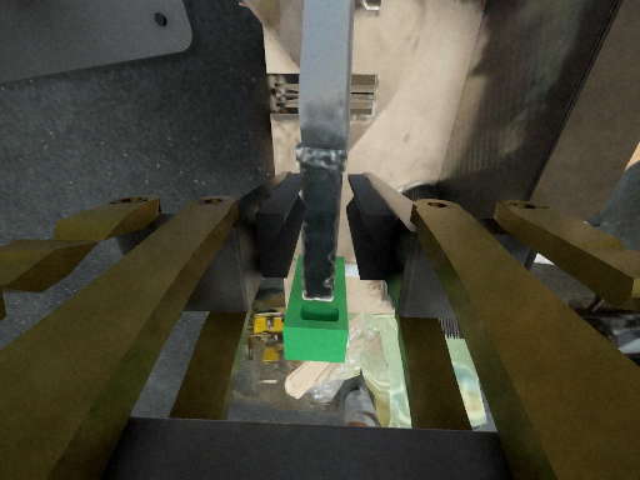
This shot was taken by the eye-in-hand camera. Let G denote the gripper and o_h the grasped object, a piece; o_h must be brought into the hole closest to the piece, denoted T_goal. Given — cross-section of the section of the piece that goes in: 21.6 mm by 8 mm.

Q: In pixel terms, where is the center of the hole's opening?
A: (319, 313)

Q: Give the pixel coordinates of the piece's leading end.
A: (317, 298)

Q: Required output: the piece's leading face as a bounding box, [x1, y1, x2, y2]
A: [302, 293, 332, 303]

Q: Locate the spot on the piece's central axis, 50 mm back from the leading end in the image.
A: (319, 237)

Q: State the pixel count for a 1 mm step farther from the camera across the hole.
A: 1.1

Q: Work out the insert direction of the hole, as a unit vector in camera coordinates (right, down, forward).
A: [-0.03, 0.86, 0.51]

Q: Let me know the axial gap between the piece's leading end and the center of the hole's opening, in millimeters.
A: 10.9 mm

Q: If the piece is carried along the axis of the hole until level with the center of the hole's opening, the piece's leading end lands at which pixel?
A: (317, 309)

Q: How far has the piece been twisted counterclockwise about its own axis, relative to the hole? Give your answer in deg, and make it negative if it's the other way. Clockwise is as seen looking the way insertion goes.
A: -2

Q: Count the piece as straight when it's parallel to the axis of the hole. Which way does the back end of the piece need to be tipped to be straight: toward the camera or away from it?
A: The back end needs to be tipped away from the camera.

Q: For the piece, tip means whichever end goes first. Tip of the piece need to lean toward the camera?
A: Yes

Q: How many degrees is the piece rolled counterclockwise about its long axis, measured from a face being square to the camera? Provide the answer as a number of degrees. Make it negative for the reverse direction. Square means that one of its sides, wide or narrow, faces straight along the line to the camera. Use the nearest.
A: -4

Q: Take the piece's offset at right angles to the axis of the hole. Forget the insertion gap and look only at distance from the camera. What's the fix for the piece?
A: Move it toward the camera.

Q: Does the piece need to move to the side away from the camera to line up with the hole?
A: No

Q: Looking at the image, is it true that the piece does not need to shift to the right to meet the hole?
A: No

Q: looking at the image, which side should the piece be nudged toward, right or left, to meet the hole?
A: right

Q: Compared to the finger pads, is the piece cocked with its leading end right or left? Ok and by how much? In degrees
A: Left, 1 deg

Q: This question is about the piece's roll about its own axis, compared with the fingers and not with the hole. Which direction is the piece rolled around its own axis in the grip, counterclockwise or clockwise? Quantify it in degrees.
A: Clockwise, 3 deg

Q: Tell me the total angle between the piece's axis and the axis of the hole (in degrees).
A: 2 deg
